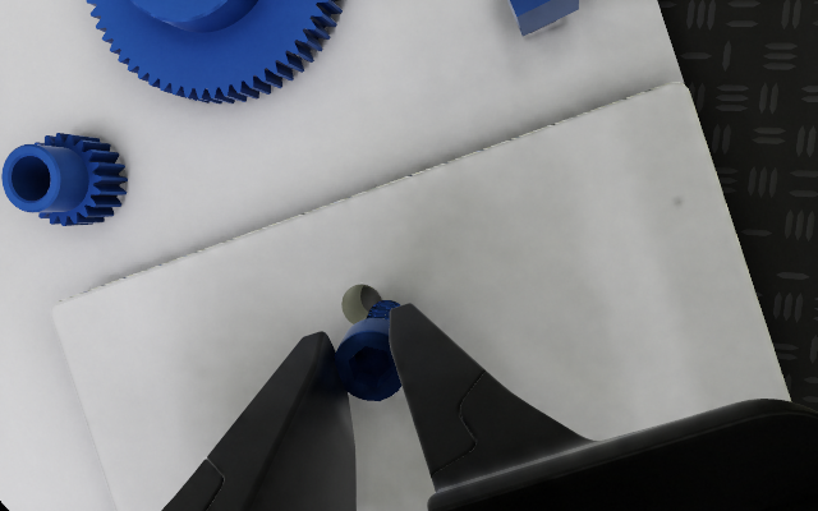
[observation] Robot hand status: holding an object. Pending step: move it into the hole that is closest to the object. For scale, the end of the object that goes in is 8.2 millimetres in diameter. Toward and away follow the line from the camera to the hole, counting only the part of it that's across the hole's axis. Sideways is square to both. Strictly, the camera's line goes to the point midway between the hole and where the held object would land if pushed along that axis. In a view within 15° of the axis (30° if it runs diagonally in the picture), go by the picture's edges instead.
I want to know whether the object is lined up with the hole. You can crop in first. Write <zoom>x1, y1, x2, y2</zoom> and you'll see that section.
<zoom>300, 240, 450, 390</zoom>
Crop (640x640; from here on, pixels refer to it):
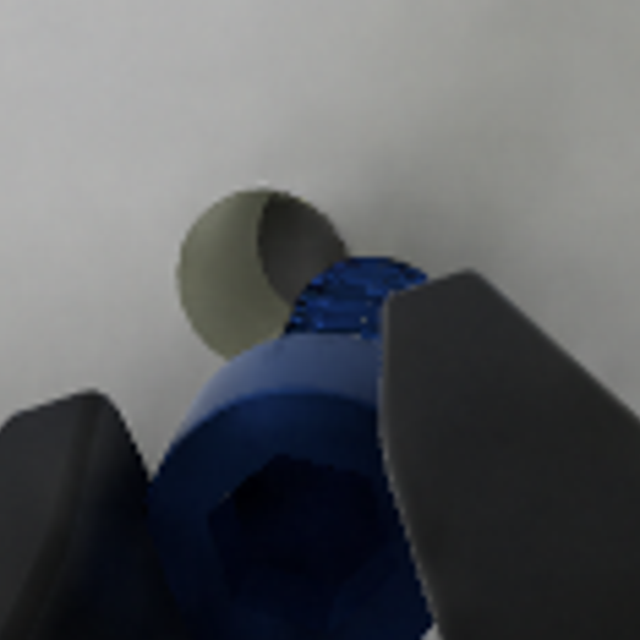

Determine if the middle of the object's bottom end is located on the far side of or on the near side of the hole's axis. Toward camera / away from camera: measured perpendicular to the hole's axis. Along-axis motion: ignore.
near side

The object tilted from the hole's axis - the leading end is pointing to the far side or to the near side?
far side

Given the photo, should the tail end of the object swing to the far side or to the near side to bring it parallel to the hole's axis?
far side

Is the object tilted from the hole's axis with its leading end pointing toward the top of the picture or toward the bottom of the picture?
up

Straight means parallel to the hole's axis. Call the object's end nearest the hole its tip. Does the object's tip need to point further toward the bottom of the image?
Yes

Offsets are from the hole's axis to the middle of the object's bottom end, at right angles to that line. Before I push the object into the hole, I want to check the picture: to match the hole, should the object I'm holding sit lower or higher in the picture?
higher
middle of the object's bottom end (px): (374, 334)
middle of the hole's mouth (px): (263, 280)
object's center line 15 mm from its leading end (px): (338, 435)
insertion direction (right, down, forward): [0.22, -0.08, 0.97]
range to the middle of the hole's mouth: 15.1 cm
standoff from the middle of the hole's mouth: 2.1 mm
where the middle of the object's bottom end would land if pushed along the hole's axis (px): (384, 327)
